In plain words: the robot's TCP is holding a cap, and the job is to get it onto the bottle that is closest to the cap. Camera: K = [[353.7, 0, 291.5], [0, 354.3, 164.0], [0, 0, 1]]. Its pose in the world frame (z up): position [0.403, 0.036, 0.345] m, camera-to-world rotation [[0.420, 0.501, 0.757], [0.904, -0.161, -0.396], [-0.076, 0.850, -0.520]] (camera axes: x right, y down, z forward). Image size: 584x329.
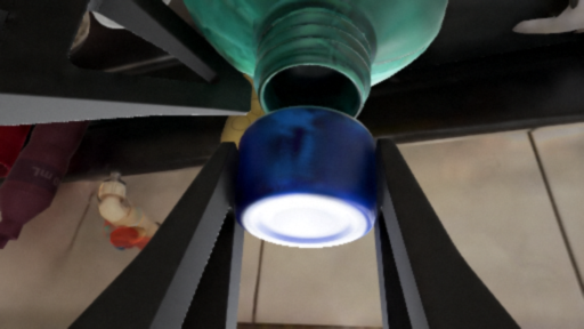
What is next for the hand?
Tilt the cap's rear end 2° to the far side, pivoting on its leading end. Move the cap 7.4 mm to the near side. Then guide it straight on.

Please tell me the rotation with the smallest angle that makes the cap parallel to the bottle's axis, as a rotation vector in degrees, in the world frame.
[2, 1, 0]

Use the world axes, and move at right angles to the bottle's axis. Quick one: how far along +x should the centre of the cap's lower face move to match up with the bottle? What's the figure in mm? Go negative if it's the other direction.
-6.7

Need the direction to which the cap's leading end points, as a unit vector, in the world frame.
[0.02, -0.03, -1.00]
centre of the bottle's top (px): (310, 102)
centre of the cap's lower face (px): (307, 151)
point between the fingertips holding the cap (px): (306, 153)
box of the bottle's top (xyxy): [257, 60, 365, 134]
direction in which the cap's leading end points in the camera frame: [0.05, -0.83, 0.55]
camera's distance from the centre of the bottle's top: 9.1 cm
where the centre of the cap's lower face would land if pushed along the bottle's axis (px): (309, 120)
